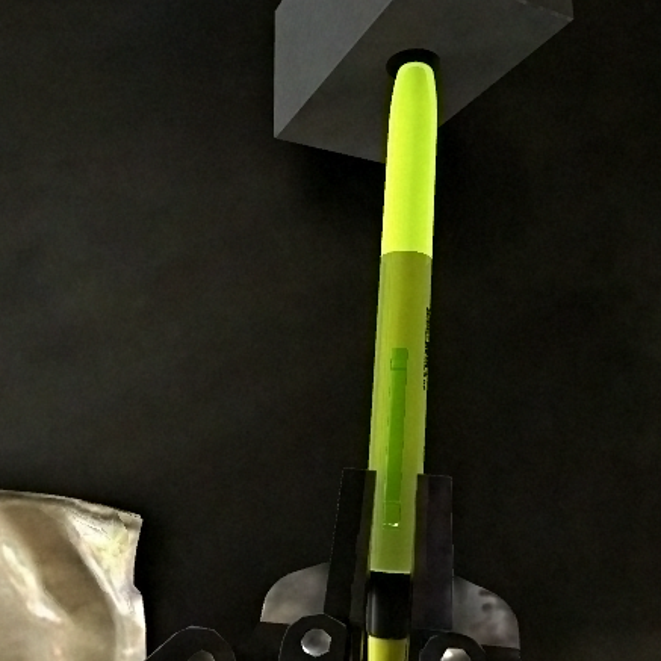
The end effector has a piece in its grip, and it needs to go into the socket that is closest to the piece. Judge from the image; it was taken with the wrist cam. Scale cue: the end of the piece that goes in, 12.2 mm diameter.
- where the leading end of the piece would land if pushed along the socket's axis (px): [415, 57]
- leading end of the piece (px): [415, 69]

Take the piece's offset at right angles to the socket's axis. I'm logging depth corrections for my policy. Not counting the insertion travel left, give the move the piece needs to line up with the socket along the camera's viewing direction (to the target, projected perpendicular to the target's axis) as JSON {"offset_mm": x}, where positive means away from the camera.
{"offset_mm": 3.6}

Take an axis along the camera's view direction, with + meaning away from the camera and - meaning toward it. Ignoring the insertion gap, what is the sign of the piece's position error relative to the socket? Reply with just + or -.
-
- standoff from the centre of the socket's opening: 3.7 mm

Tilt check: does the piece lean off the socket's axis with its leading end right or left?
right
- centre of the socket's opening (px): [413, 65]
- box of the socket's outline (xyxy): [385, 48, 441, 81]
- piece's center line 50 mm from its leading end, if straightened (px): [422, 253]

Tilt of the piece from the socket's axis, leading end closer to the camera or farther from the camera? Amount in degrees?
closer, 1 degree
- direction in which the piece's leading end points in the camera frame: [0.07, -0.98, 0.20]
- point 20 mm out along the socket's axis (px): [416, 134]
